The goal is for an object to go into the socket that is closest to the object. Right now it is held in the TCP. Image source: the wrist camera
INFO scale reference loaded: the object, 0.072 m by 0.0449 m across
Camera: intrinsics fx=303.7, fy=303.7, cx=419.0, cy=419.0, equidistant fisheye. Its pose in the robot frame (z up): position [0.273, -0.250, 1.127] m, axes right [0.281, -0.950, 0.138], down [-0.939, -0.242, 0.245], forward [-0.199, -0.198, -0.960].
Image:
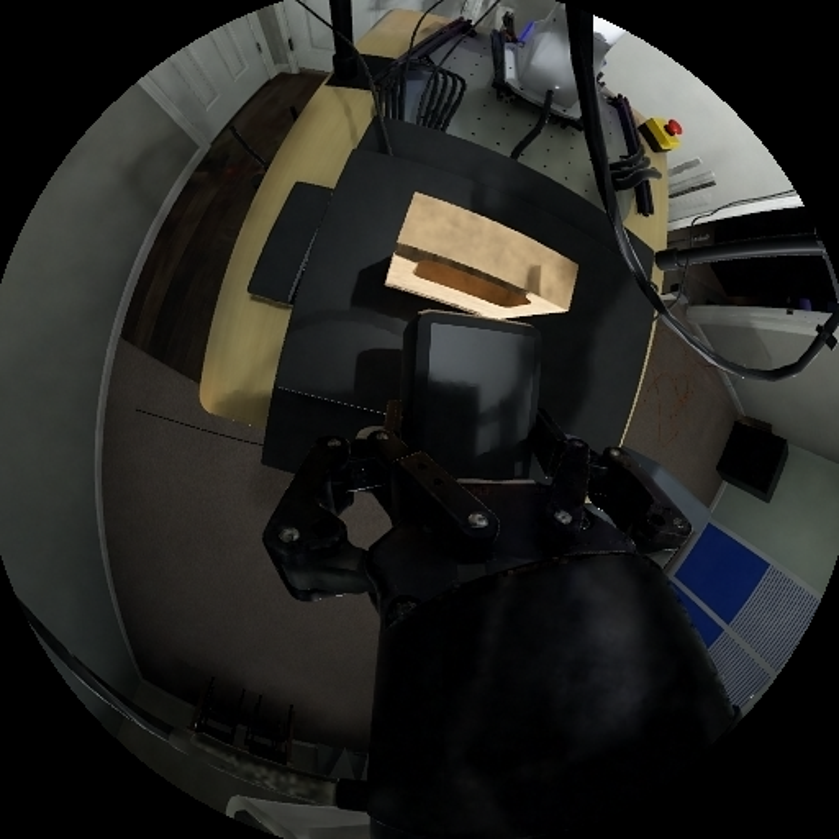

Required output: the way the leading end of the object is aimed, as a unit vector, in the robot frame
[0.97, 0.21, -0.10]
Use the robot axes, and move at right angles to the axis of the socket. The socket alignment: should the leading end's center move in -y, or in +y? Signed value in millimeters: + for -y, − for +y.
-0.6
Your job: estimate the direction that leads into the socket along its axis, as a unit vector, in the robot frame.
[1.00, 0.00, 0.00]
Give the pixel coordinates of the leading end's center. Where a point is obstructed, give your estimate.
(471, 320)
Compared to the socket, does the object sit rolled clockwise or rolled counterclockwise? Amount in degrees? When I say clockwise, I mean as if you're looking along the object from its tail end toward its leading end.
Clockwise, 0.2°
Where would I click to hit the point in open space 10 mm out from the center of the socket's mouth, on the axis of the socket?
(466, 300)
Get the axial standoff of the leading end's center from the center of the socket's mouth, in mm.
25.7 mm
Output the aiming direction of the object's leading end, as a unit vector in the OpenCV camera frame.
[0.06, -0.99, -0.14]
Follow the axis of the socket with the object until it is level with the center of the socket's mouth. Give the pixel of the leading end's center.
(484, 279)
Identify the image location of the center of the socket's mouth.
(470, 285)
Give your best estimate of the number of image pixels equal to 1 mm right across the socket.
1.6
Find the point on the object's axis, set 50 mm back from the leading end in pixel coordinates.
(466, 409)
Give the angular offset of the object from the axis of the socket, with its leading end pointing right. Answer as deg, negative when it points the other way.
-13.1
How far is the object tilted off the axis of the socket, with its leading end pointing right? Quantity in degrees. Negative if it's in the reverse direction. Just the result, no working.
-13.1
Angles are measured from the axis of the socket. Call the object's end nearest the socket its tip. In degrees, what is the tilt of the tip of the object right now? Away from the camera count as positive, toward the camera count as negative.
+2.7°
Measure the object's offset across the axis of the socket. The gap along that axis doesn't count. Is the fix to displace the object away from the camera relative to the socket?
Yes
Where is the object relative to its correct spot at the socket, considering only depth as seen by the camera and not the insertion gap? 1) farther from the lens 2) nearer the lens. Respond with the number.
2
